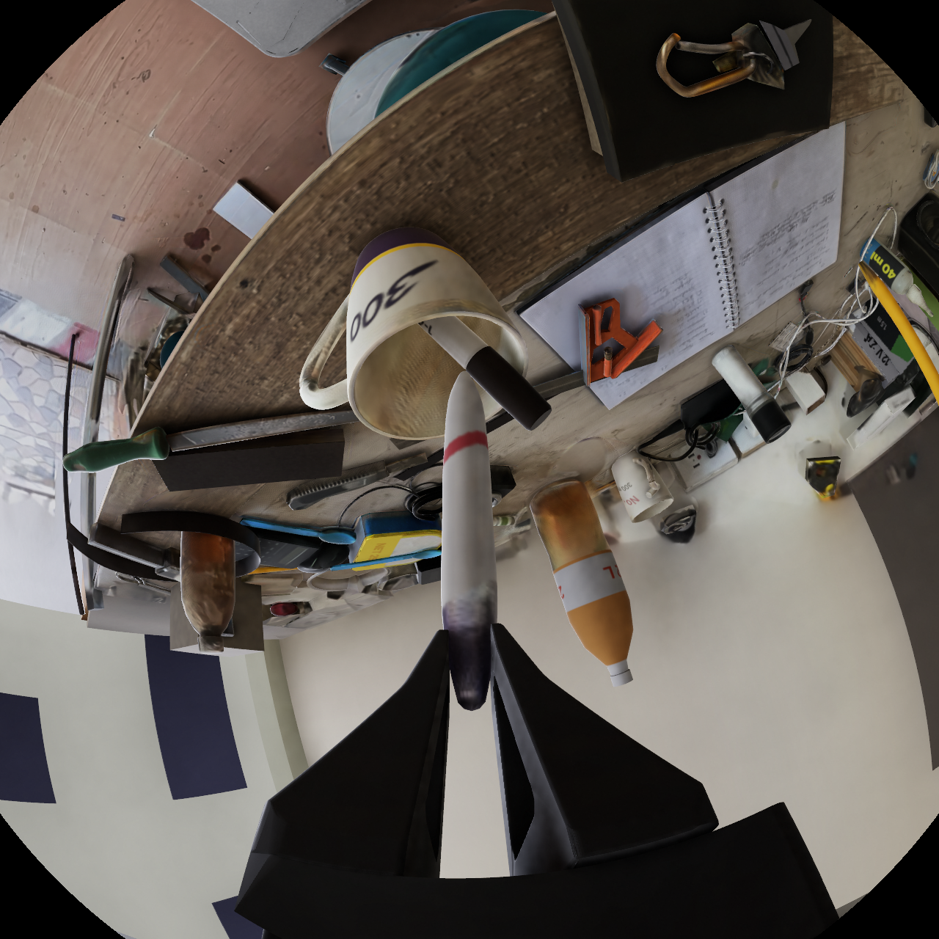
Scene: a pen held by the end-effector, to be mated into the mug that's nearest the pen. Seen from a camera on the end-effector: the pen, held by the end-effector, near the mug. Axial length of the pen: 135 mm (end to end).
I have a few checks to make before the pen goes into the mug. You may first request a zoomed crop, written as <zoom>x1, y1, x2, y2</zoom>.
<zoom>260, 210, 620, 570</zoom>
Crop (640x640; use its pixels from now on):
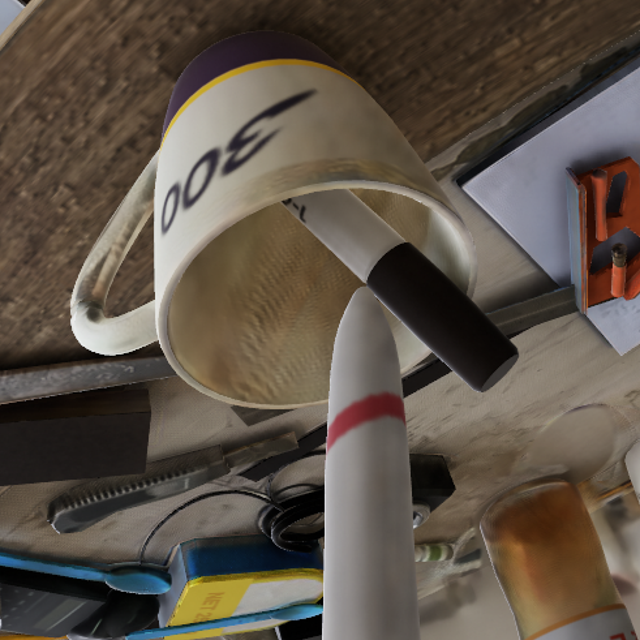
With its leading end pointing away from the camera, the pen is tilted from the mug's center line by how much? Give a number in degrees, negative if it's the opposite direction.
11
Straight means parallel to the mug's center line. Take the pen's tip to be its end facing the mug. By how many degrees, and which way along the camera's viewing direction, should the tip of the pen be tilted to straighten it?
11° toward the camera
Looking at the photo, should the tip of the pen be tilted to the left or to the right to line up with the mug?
To the left.
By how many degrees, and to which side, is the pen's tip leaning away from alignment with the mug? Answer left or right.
13 degrees, right
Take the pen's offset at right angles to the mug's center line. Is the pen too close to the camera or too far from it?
Too close
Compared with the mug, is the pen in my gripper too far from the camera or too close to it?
It's too close to the camera.
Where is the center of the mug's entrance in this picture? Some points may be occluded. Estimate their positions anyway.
(321, 310)
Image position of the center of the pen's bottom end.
(363, 288)
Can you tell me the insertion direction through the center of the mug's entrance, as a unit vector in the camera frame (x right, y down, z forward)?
[-0.29, -0.84, 0.46]
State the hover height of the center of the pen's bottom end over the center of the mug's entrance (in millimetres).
1 mm
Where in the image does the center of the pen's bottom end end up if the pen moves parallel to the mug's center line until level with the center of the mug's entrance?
(362, 284)
